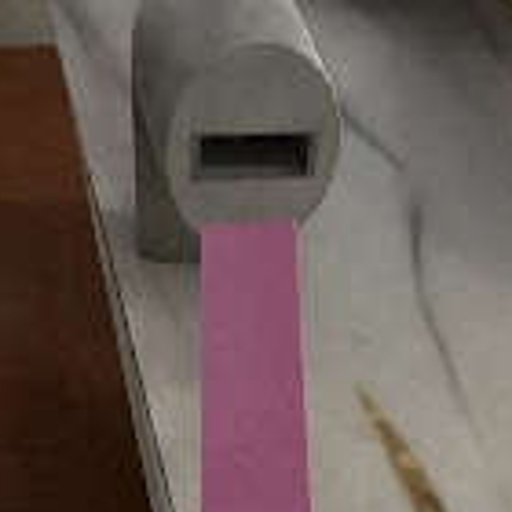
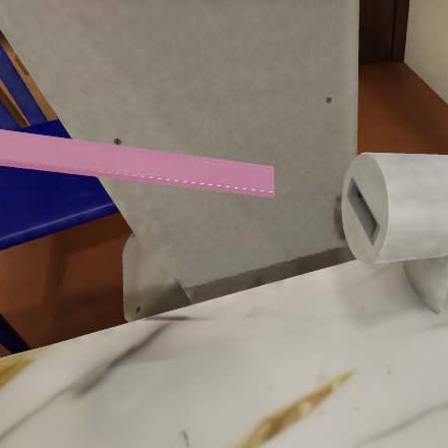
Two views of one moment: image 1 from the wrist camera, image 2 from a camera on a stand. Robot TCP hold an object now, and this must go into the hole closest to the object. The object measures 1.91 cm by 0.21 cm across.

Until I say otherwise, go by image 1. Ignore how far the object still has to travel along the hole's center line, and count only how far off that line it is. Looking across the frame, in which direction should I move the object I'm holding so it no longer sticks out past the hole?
To the right.
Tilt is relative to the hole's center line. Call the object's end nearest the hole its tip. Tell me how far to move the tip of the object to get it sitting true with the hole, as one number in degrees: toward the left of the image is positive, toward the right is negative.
12°
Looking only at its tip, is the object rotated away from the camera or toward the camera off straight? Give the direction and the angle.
Away from the camera, 6°
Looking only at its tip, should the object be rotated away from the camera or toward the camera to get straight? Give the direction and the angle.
Toward the camera, 6°
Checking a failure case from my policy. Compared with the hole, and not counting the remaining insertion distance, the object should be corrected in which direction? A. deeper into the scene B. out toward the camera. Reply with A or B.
A
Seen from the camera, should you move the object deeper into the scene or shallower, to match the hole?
Deeper
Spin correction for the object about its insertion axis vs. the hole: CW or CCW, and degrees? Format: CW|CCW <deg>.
CW 8
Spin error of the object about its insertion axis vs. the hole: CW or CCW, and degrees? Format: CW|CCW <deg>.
CCW 8
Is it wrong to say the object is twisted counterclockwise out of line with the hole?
No
